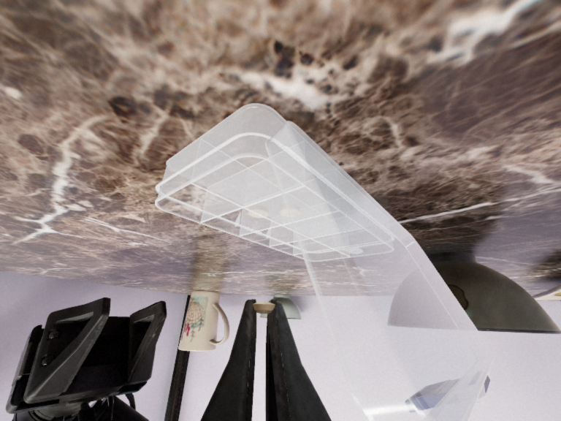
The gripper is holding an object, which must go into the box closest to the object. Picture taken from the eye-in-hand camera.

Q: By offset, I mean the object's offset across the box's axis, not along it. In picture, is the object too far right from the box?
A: No
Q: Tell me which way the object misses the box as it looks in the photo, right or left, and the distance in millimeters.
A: Left, 4 millimeters
